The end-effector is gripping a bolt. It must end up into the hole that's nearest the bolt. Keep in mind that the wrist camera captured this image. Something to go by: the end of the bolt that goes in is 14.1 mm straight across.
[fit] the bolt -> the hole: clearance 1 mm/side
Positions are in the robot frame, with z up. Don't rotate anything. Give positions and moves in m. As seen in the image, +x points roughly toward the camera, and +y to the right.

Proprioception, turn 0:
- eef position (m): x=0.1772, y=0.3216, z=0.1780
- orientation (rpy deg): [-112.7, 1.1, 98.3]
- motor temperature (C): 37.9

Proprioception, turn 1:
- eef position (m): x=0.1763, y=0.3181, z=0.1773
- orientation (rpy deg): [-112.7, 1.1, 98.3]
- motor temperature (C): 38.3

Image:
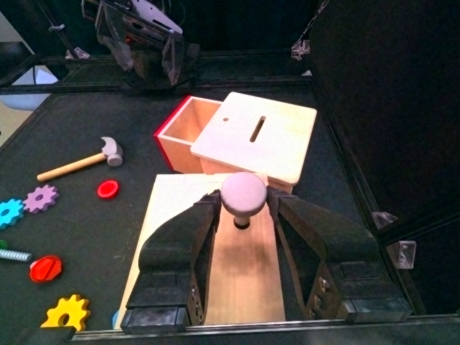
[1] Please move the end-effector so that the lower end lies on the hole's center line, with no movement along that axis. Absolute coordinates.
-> x=0.1780, y=0.3184, z=0.1773
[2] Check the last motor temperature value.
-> 38.3 C
